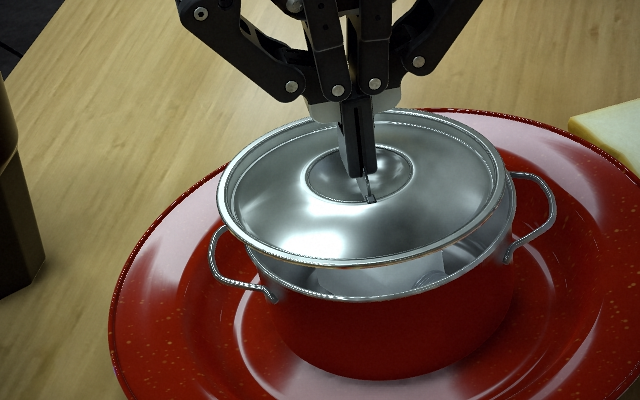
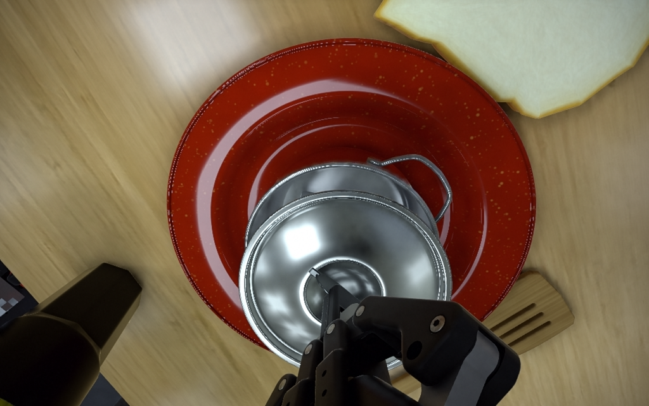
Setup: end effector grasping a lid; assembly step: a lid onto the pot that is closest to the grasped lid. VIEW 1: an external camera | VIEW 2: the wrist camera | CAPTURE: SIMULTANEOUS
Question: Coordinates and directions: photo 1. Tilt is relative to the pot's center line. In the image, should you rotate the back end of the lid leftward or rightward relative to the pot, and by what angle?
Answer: Leftward, 4°
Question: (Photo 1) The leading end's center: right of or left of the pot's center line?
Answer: left
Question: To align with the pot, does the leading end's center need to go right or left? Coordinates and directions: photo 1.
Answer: right
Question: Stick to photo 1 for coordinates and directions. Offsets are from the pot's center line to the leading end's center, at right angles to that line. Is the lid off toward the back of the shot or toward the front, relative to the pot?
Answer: Toward the front
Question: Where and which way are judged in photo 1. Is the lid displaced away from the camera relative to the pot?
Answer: No
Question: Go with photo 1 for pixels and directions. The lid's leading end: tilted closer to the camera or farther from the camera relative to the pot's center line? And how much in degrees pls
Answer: closer, 4°
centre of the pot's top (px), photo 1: (376, 205)
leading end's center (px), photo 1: (361, 190)
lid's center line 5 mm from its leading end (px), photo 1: (360, 180)
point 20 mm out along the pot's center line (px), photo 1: (370, 169)
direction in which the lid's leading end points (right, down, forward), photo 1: [0.10, 0.83, 0.55]
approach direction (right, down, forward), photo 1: [0.16, 0.78, 0.61]
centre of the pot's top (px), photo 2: (340, 256)
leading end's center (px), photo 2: (343, 287)
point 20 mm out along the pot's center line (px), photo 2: (340, 275)
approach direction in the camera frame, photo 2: [0.05, -0.40, 0.91]
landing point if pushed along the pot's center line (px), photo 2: (343, 271)
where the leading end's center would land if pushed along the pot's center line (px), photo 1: (366, 220)
